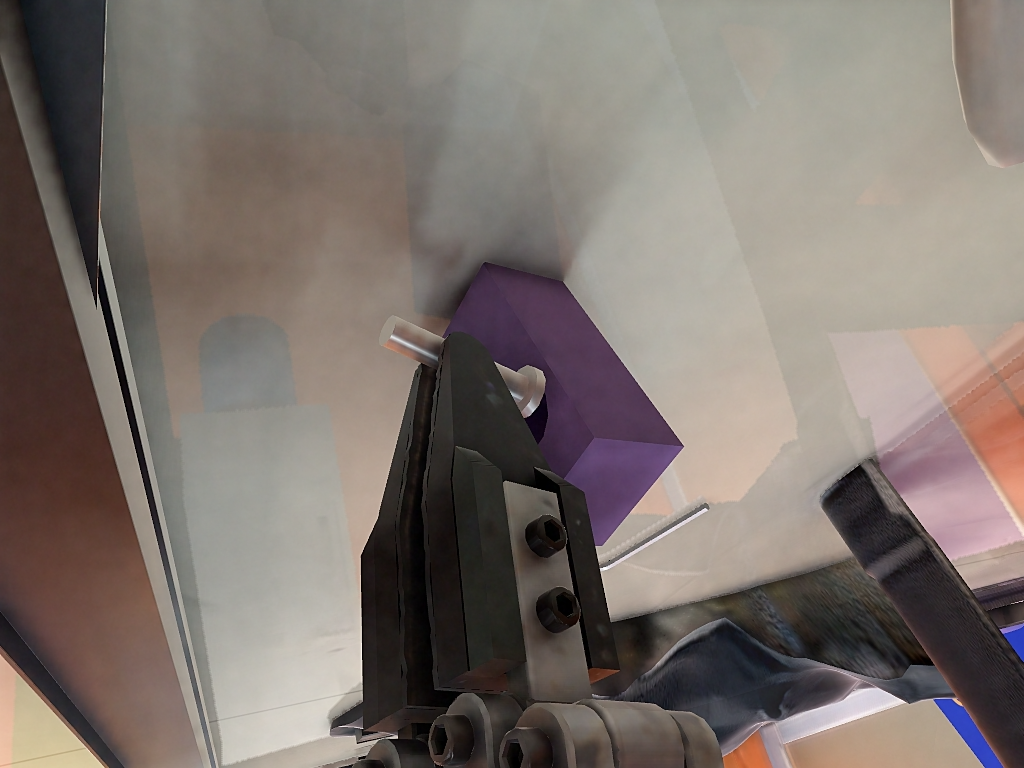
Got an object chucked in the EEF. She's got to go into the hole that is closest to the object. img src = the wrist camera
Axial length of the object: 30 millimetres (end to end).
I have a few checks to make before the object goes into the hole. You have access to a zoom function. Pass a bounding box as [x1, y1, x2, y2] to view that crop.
[340, 240, 670, 570]
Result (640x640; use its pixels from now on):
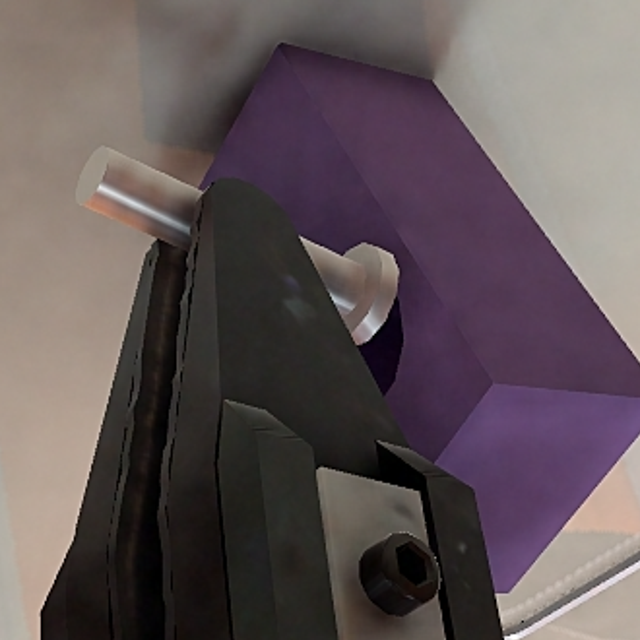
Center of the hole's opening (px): [353, 342]
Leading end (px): [365, 298]
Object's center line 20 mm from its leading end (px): [189, 219]
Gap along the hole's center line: 6.0 mm
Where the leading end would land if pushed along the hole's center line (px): [414, 305]
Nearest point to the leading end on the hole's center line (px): [306, 336]

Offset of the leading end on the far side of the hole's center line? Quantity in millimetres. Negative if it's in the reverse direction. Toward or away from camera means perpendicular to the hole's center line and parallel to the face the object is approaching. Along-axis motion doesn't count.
-8.8

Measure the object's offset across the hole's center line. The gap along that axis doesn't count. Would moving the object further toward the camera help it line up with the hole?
No

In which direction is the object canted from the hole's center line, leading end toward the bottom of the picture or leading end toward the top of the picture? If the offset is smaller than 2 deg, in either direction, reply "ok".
Down

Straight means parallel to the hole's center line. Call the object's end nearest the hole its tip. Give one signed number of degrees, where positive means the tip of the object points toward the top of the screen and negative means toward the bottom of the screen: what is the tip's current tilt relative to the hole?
-14

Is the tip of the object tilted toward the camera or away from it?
toward
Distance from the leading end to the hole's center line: 9.9 mm
